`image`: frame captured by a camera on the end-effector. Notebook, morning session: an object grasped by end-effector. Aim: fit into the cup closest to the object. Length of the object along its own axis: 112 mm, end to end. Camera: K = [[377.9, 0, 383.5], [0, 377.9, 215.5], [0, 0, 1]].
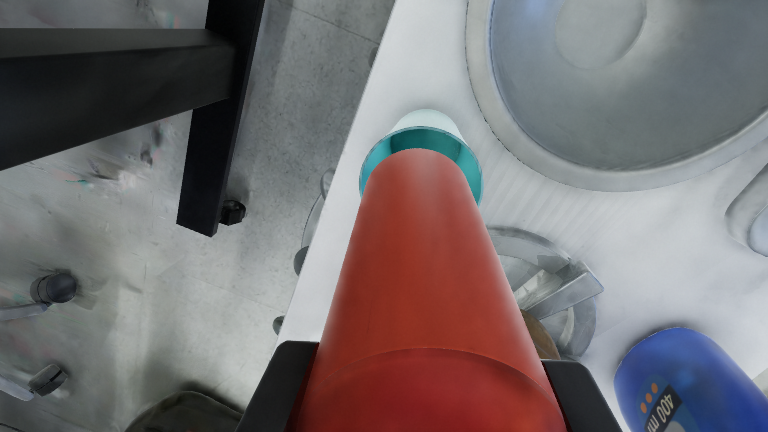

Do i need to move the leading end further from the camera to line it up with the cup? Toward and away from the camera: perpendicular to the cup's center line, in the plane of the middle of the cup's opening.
yes
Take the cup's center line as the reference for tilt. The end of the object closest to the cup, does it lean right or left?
It leans left.
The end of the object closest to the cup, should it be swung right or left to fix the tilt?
It should be swung right.
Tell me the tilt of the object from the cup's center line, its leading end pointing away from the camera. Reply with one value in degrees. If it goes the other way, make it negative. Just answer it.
0
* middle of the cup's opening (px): (419, 188)
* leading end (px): (416, 197)
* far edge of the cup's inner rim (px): (413, 240)
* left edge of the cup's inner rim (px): (360, 181)
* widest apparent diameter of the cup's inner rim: 120 px
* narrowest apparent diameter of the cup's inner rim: 111 px
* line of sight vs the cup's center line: 21°
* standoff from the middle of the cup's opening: 24.2 mm
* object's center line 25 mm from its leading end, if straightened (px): (411, 233)
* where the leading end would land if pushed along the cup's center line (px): (419, 173)
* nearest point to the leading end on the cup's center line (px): (416, 214)
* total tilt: 4°
